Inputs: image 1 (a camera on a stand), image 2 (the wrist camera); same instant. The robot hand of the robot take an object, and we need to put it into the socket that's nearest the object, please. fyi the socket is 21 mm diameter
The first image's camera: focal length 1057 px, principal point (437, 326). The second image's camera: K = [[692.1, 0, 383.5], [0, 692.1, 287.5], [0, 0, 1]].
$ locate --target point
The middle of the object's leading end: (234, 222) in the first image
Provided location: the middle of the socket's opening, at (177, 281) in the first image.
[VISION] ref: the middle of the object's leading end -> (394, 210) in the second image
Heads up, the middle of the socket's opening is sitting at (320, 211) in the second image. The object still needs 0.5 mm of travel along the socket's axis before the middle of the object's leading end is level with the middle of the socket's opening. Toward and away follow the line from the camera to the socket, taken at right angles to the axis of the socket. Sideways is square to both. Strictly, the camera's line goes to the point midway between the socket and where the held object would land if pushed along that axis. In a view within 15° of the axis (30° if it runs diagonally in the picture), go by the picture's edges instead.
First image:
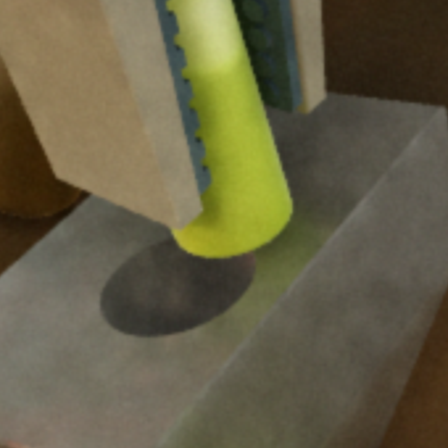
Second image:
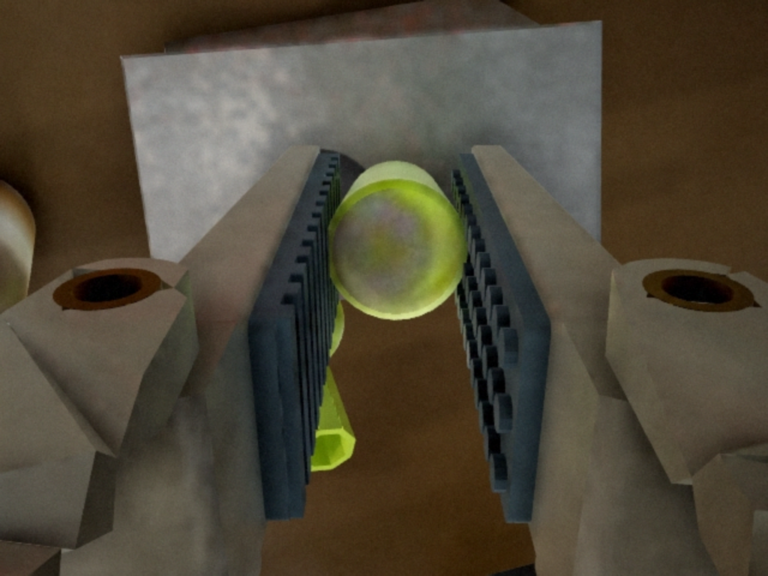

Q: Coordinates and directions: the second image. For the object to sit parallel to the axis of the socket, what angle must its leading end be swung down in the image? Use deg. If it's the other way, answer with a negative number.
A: 1
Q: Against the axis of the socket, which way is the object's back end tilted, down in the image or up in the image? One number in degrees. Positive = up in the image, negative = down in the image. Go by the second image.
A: -1
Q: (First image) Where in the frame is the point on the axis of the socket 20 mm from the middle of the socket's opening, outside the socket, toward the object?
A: (123, 154)
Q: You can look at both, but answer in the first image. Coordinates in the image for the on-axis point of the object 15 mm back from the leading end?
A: (201, 130)
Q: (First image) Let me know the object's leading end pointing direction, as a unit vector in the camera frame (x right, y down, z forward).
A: [0.16, 0.72, 0.67]
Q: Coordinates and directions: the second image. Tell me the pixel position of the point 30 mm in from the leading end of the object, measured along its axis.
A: (395, 242)
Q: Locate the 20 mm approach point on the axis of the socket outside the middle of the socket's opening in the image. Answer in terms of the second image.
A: (306, 229)
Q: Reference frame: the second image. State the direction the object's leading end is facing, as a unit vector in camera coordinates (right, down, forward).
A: [0.01, -0.25, 0.97]
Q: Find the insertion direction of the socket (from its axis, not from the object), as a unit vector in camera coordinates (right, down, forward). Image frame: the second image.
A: [0.01, -0.24, 0.97]
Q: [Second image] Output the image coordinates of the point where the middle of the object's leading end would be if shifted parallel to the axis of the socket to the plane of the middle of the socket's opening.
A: (394, 209)
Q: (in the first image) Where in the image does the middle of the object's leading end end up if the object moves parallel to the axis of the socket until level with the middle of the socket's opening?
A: (235, 224)
